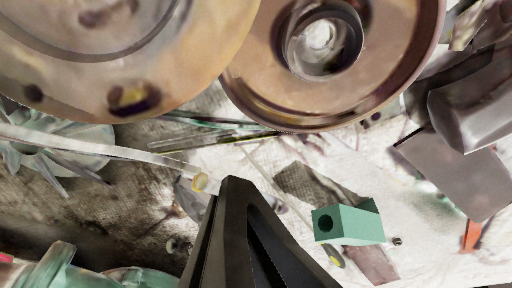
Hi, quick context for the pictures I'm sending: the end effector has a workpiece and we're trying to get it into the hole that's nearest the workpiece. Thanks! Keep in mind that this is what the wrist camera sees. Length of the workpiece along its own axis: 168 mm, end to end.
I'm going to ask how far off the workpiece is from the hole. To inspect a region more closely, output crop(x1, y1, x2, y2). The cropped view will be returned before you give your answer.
crop(240, 160, 340, 260)
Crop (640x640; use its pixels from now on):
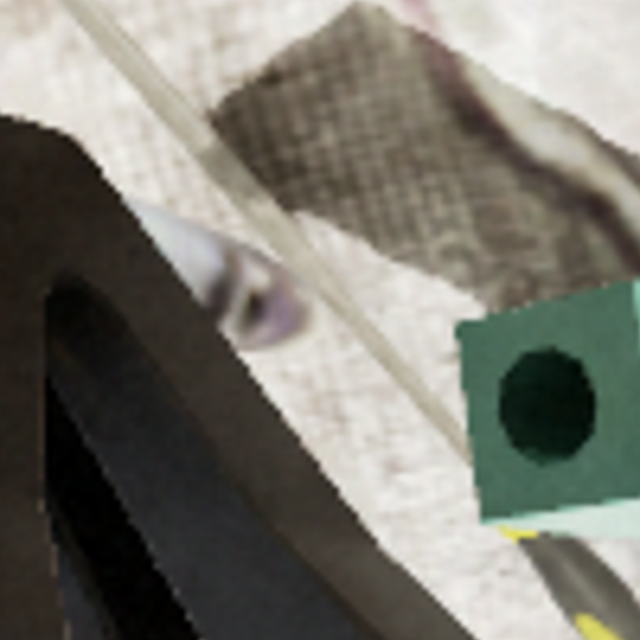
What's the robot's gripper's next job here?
Swing the workpiece's rear end 4° down in the image and 6° closer to the camera, pivoting on its leading end. Move the workpiece 3.4 mm down in the image. Then push it straight in.
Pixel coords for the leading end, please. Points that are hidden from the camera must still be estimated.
(310, 321)
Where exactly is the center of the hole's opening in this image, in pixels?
(546, 405)
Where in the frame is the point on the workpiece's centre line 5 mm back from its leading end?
(266, 307)
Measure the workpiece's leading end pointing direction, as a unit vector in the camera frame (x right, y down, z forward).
[0.76, 0.34, 0.56]
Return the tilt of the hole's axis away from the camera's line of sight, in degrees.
33
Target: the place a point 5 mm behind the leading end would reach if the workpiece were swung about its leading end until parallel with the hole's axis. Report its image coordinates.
(270, 313)
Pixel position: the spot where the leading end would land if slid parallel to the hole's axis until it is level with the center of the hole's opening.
(549, 368)
